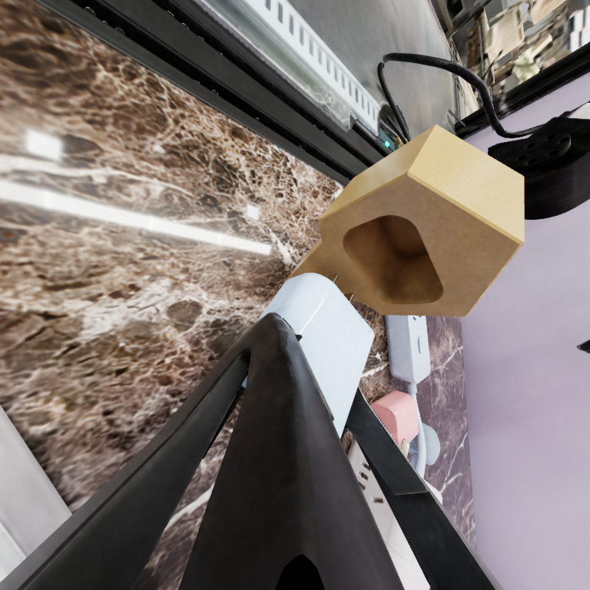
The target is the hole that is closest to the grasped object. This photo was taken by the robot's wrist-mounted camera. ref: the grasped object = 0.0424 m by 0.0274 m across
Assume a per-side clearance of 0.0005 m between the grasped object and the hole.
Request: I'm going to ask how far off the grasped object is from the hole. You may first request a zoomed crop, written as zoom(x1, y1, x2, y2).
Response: zoom(250, 130, 510, 390)
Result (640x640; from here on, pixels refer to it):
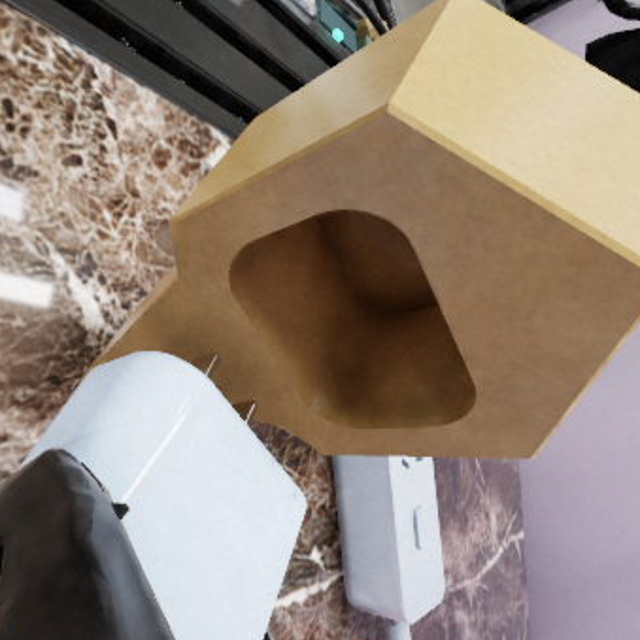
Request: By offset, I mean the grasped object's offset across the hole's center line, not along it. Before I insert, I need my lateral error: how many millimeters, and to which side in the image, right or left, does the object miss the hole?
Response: 15 mm, left
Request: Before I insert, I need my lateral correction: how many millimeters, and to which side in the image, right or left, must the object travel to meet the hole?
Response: 15 mm, right
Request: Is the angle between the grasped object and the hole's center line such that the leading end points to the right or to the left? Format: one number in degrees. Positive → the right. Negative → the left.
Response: -3
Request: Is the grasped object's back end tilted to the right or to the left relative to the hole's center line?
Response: right
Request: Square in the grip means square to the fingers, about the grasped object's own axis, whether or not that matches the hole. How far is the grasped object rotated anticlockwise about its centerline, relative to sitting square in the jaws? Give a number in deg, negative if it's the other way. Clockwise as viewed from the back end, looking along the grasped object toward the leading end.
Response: 4
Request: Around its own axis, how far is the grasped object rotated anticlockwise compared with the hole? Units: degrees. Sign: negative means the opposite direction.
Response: 3
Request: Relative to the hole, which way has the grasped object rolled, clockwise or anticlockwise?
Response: anticlockwise
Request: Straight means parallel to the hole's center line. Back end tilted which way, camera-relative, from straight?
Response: Toward the camera.
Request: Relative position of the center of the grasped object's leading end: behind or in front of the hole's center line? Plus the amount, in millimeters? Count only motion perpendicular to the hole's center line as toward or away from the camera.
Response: behind, 15 mm
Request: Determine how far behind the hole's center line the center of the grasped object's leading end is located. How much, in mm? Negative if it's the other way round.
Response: 15
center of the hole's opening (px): [345, 339]
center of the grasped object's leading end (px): [226, 381]
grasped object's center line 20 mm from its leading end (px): [183, 464]
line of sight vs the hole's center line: 44°
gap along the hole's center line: 7 mm
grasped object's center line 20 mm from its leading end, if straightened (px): [177, 463]
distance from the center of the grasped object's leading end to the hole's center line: 21 mm
